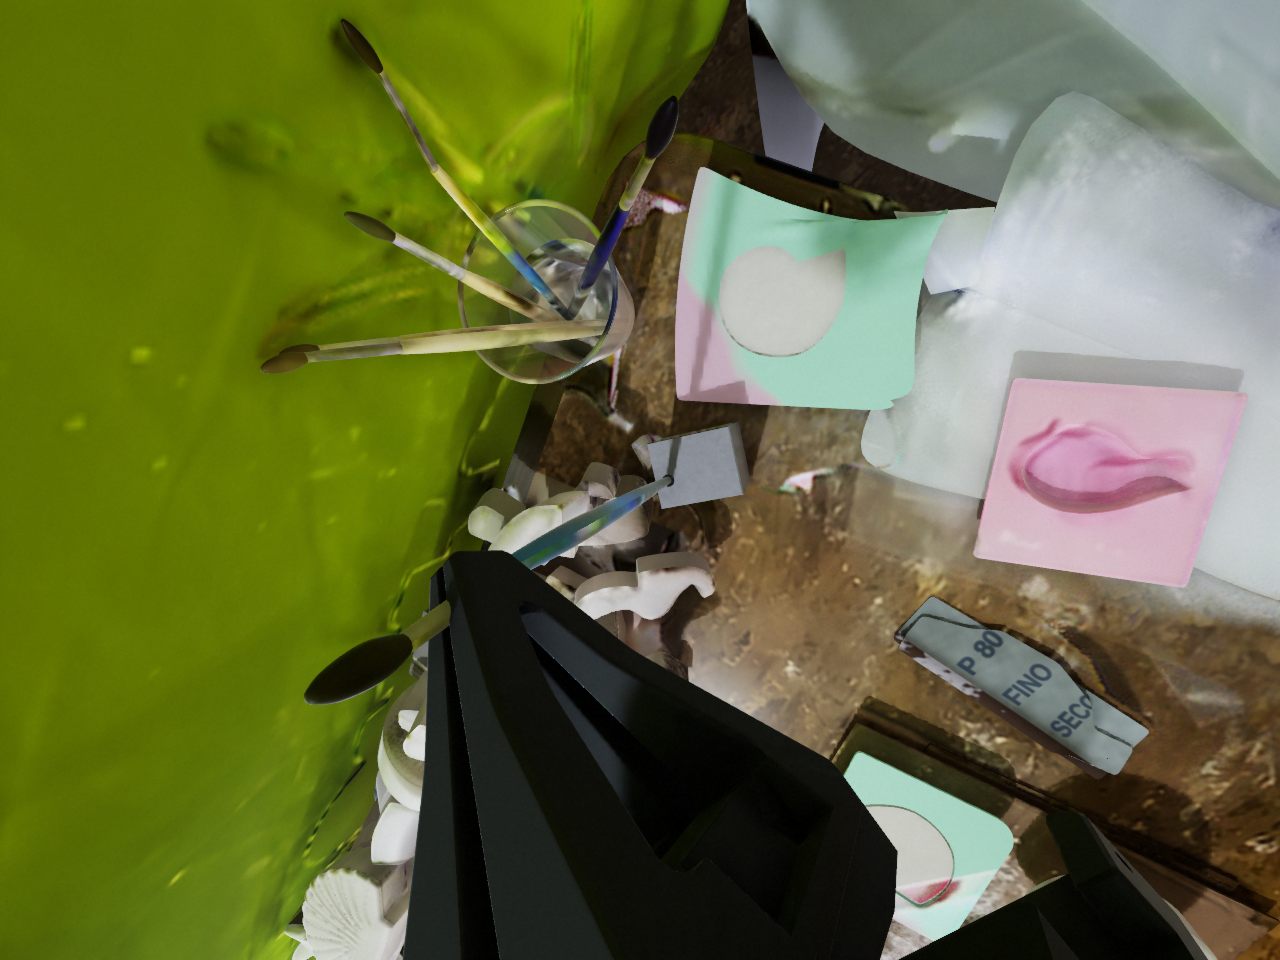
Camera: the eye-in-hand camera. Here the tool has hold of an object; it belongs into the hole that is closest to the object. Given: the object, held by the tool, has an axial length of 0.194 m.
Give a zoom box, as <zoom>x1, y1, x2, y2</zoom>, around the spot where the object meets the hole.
<zoom>620, 430, 720, 530</zoom>
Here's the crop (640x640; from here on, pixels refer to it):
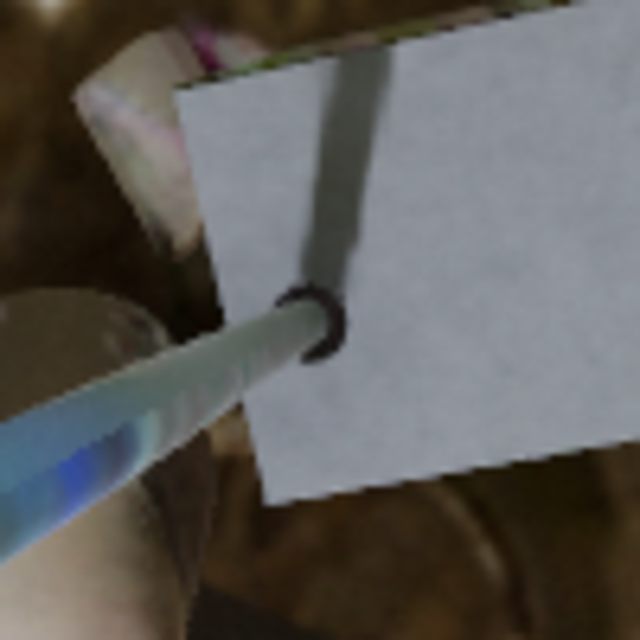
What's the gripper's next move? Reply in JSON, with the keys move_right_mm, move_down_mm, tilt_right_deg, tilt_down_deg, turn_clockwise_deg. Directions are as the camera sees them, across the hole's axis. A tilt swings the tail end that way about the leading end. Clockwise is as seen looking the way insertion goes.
{"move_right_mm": -0.4, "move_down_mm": 0.5, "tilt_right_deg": 0, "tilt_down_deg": 1, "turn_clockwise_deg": 0}
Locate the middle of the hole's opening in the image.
(308, 323)
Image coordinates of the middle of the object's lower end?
(306, 322)
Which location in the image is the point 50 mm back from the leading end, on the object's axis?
(125, 431)
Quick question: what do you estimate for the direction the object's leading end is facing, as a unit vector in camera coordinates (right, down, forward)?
[0.27, -0.13, 0.95]
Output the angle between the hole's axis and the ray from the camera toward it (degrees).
16°
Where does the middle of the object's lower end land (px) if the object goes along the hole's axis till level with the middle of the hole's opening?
(313, 317)
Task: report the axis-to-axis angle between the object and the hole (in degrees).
1°
